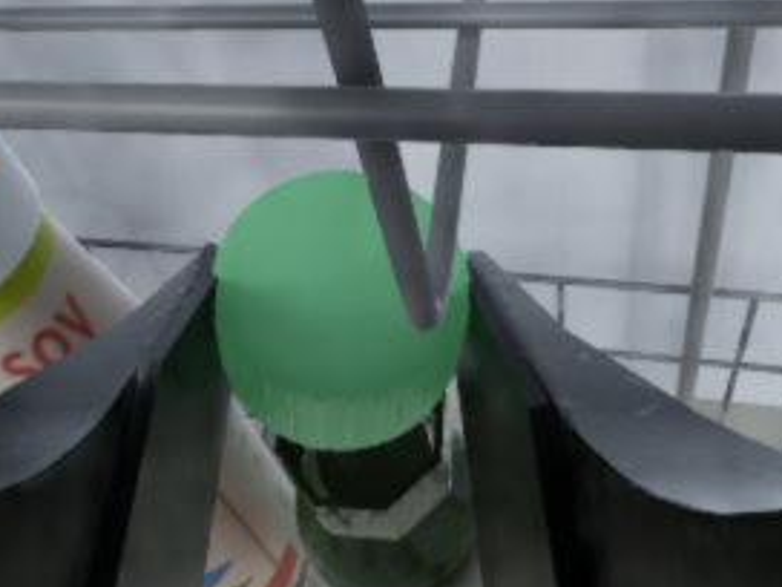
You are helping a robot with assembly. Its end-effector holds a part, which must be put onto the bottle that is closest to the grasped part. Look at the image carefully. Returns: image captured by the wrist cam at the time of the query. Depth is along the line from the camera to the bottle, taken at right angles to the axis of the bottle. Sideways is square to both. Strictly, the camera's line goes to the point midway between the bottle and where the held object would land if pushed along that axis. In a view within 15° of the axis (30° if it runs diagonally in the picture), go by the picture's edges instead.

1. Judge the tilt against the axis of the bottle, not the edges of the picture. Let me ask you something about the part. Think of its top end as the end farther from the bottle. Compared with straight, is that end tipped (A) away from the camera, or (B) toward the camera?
B
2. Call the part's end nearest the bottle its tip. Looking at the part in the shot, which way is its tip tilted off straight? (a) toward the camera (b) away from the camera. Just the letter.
b
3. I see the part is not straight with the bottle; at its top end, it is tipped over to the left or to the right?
It is tipped to the right.
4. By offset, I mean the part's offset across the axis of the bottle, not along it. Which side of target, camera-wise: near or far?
Far.
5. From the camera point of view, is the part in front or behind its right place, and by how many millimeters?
Behind, 1 mm
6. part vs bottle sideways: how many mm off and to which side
2 mm, right
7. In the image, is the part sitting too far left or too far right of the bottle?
Right
